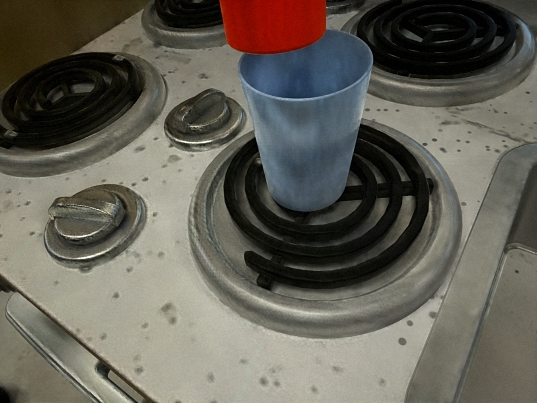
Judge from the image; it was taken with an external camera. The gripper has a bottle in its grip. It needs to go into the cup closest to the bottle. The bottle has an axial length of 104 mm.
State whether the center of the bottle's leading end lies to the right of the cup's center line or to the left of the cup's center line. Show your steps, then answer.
Leading end at (276, 37), cup at (304, 60)
Gap along the axis ≈ 10.6 mm
Pushed straight in, it lands at (279, 65)
Its miss has a component of 25.4 px to the left
Scale that way ≈ 2.81 px/mm
Offset = 25.4 / 2.81 = 9.0 mm
Answer: left
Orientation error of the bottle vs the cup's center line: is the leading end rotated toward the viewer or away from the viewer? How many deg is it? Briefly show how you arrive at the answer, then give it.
Leading end at (276, 37)
10 mm back along its center line: (273, 5)
If it were straight, that would be at (272, 6)
The difference has a component of 2.1 px away from the viewer
At about 1.39 px/mm, that's 2.1 / 1.39 = 1.5 mm
Its top leans asin(1.5 / 10) = 9° that way, so its leading end points toward the viewer
Answer: 9° toward
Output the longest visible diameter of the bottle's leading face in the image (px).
99
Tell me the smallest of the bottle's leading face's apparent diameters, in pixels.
34
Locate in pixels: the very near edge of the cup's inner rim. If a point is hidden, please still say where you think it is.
(308, 98)
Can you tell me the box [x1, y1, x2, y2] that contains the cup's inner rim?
[241, 28, 369, 99]
